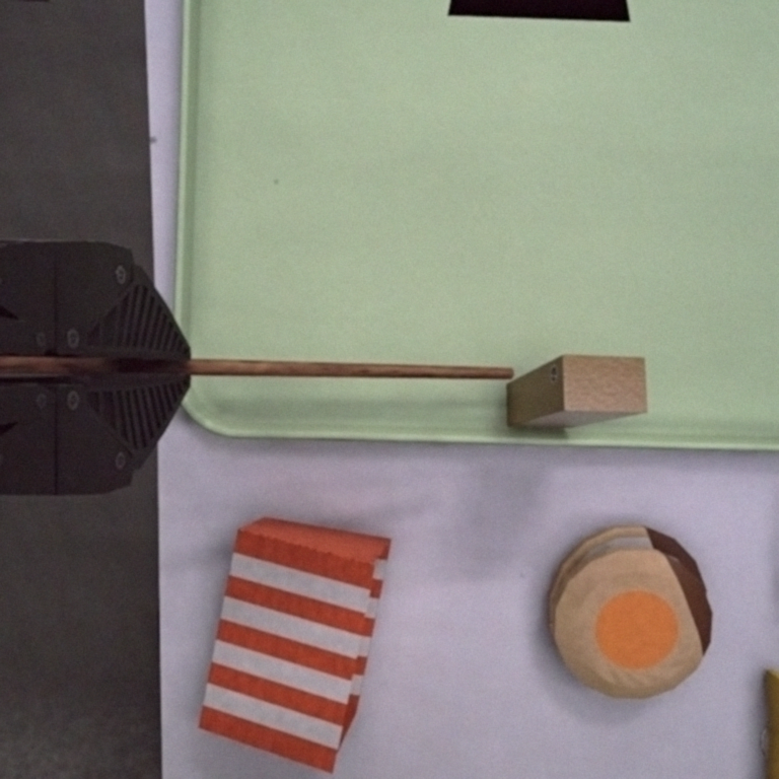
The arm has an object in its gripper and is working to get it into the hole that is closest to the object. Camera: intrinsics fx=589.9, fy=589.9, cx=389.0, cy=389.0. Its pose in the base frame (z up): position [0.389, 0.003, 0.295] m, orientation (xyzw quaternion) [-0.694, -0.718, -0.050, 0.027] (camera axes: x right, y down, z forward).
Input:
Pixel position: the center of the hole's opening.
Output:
(553,374)

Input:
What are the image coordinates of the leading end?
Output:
(511,373)

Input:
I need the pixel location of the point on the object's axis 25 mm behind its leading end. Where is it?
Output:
(456,372)

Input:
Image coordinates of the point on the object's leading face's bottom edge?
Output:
(511,379)

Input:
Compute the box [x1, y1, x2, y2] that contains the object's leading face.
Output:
[508, 367, 515, 379]

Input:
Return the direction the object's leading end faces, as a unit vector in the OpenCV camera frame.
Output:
[0.95, 0.01, 0.30]

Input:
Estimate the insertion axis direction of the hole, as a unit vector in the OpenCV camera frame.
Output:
[0.99, 0.03, 0.11]

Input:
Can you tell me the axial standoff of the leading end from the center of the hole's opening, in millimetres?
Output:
14.7

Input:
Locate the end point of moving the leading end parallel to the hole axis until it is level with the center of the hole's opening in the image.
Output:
(546,374)

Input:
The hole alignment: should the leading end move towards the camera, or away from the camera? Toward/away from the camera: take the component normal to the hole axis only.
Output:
towards

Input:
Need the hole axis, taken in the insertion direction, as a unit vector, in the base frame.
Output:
[0.00, 1.00, 0.00]

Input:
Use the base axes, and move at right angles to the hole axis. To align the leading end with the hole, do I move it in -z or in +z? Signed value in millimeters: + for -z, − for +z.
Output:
-8.2

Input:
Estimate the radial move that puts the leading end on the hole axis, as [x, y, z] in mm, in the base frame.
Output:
[-0.3, 0.0, 8.2]

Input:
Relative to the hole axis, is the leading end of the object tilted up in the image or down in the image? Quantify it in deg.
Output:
1° up

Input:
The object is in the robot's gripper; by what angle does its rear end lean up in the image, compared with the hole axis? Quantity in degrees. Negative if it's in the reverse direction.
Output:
-1

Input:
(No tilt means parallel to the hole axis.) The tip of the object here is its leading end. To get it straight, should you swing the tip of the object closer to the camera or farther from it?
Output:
closer

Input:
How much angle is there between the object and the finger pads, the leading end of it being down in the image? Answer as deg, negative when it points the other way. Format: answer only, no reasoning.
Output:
0

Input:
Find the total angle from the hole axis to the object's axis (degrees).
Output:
11
